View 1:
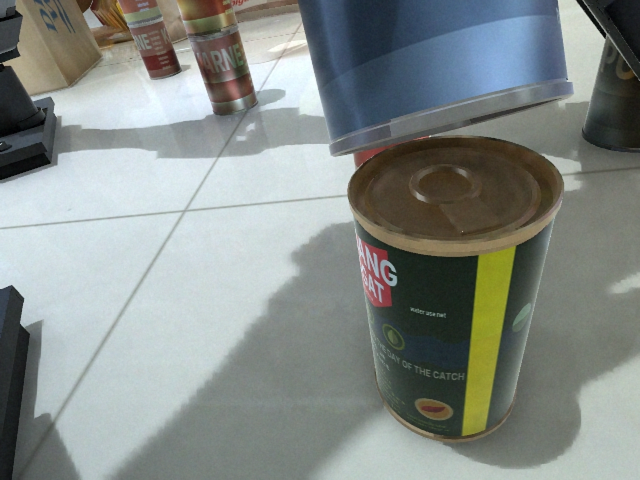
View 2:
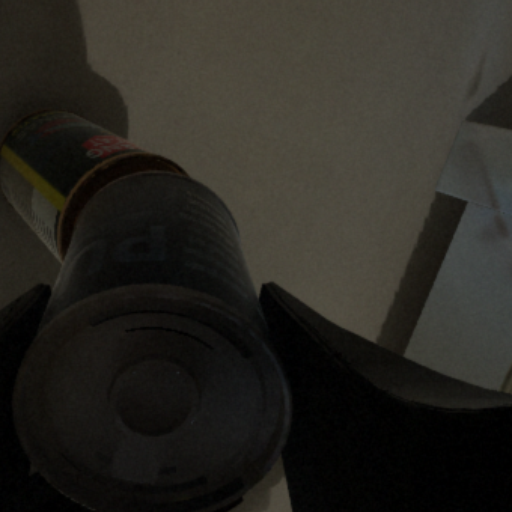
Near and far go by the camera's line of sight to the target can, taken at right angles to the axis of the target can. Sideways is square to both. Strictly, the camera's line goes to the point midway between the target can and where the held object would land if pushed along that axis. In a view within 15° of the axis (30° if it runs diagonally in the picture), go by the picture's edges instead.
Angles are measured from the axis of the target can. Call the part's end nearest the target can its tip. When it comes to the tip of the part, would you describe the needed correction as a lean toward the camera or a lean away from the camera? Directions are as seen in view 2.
Toward

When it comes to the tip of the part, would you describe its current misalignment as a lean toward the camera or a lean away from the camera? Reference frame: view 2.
Away

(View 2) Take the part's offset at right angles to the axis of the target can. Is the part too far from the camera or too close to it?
Too far from the camera, by 2 mm.

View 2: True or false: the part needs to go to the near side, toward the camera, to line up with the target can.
True

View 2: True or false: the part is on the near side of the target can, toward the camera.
False

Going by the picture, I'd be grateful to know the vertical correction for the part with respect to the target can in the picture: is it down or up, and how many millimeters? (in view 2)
Up, 1 mm

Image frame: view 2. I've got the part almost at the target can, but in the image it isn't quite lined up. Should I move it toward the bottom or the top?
top

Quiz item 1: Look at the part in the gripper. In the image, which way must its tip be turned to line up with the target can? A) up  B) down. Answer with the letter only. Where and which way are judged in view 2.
B

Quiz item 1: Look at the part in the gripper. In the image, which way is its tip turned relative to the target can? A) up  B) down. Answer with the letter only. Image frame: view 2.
A

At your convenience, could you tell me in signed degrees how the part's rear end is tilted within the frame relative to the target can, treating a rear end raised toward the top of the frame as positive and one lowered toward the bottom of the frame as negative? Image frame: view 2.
-18.1°
